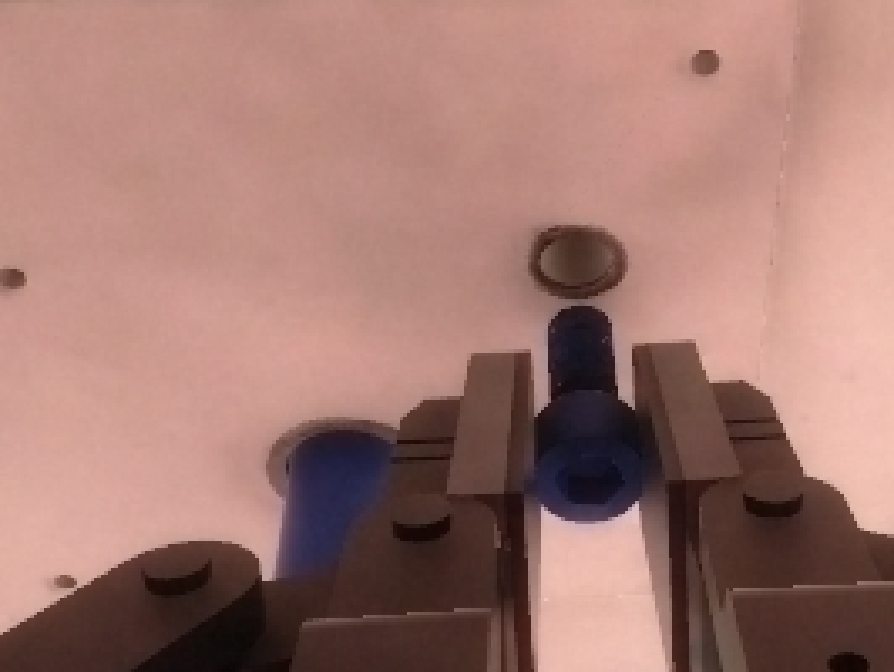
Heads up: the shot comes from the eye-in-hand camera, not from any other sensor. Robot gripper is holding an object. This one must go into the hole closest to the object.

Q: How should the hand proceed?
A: Swing the object's tail end 10° away from the camera, pivoting on its leading end. Move the object 8.8 mm toward the camera. Then slide it straight in.
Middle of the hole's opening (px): [576, 262]
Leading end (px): [579, 329]
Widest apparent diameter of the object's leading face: 65 px
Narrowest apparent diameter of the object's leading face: 53 px
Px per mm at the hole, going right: 8.2
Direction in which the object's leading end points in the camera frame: [-0.06, -0.50, 0.87]
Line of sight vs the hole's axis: 43°
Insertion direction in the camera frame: [-0.06, -0.64, 0.77]
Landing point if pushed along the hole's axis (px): [578, 314]
